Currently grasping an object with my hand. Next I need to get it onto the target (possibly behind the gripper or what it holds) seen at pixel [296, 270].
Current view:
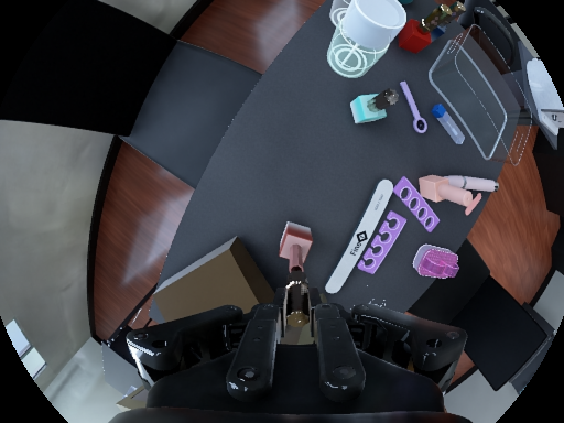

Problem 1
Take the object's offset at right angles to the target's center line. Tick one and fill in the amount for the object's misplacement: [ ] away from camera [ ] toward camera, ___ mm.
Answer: Toward camera, 3 mm
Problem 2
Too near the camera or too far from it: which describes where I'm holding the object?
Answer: Too near the camera.
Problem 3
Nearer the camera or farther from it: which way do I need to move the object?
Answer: Farther from it.
